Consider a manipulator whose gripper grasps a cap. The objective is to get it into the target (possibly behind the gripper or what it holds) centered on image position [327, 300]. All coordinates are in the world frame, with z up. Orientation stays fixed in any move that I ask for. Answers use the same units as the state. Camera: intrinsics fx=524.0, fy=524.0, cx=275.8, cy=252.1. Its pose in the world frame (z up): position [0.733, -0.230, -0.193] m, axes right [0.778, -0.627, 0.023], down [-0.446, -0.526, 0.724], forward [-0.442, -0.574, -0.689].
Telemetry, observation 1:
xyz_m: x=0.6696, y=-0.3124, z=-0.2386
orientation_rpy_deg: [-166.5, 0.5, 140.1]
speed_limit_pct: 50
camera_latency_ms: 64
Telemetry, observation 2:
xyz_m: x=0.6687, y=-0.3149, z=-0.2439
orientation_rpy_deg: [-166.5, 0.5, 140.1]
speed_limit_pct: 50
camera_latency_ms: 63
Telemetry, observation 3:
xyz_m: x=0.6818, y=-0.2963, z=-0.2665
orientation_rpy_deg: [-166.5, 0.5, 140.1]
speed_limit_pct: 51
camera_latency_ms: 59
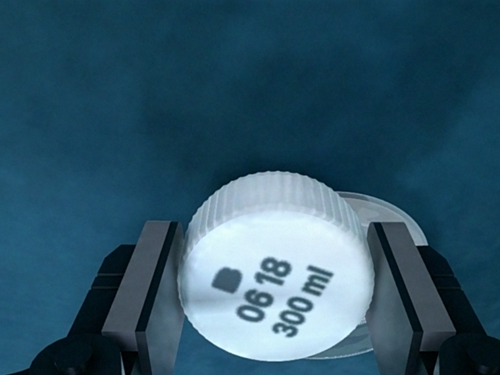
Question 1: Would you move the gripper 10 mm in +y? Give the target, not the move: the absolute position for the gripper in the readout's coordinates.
x=0.6818, y=-0.2863, z=-0.2665

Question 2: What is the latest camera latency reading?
59 ms

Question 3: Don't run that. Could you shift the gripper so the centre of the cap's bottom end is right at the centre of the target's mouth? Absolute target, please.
x=0.6757, y=-0.3272, z=-0.2727

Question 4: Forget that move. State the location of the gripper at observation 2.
x=0.6687, y=-0.3149, z=-0.2439

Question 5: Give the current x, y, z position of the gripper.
x=0.6818, y=-0.2963, z=-0.2665
